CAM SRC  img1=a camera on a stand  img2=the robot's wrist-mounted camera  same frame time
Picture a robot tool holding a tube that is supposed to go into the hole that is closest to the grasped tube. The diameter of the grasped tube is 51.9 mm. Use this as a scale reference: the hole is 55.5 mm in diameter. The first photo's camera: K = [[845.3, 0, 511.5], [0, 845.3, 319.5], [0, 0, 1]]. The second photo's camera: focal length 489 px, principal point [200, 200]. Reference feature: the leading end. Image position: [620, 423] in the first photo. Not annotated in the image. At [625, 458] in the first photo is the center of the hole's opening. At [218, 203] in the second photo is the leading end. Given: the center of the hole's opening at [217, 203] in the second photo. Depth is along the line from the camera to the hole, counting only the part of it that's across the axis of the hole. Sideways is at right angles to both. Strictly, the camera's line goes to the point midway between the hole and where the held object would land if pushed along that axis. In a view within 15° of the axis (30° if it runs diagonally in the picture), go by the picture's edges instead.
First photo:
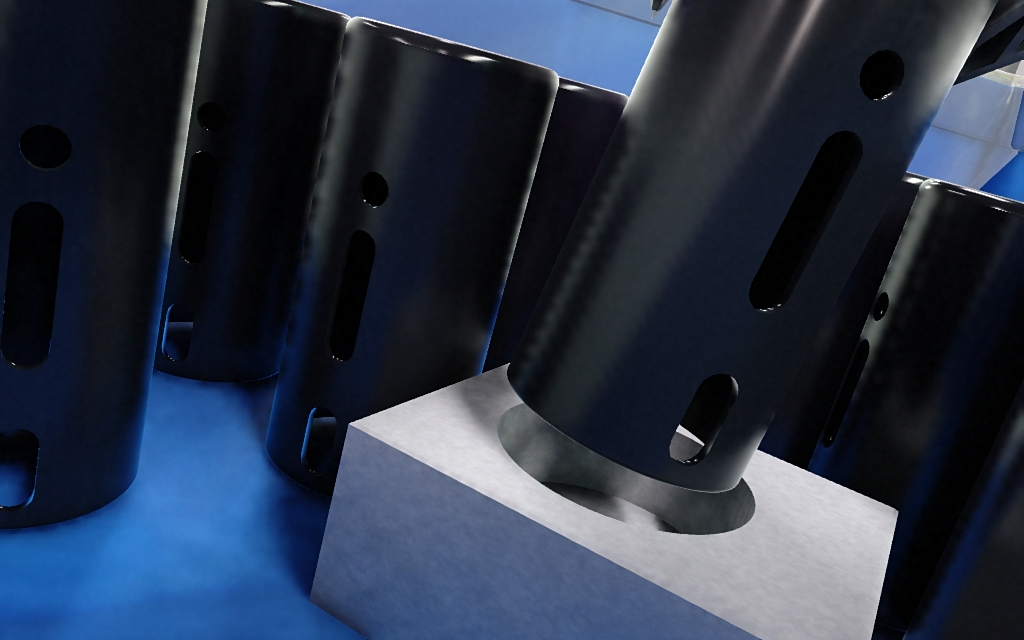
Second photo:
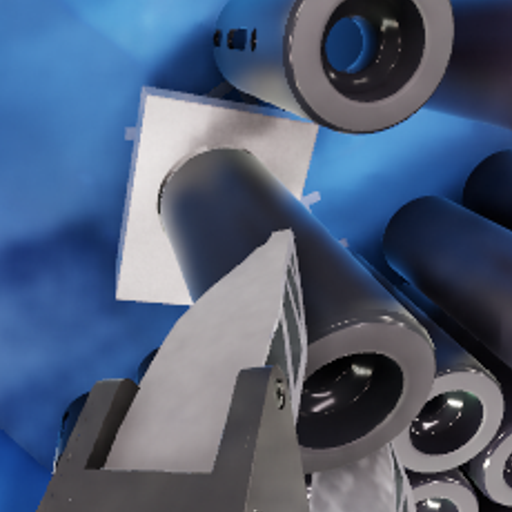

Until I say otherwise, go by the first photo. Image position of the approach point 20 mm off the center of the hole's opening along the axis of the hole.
[653, 372]
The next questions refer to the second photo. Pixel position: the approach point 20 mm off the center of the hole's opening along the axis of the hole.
[226, 219]
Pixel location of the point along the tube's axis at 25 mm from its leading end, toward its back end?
[235, 230]
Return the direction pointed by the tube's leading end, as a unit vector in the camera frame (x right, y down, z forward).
[-0.24, -0.43, 0.87]
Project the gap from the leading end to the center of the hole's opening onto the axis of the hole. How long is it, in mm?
7.6 mm
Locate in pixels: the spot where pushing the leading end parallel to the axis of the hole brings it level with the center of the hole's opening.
[215, 197]
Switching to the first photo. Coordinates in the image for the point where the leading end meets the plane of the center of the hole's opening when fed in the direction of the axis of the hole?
[610, 455]
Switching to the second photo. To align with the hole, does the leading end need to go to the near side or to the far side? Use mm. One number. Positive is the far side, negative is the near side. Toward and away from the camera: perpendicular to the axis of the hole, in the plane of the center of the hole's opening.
3.3
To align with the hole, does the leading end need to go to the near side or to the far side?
Far side
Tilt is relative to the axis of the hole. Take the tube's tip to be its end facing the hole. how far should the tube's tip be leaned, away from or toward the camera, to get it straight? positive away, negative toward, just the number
+9°
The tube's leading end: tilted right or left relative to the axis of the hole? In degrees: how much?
Left, 1°
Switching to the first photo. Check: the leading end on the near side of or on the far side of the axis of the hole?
Near side
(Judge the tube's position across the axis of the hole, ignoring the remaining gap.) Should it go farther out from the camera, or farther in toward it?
Farther out from the camera, 1.0 mm.
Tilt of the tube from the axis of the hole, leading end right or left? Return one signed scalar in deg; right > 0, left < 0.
-8
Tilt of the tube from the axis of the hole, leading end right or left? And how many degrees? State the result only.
Left, 8°
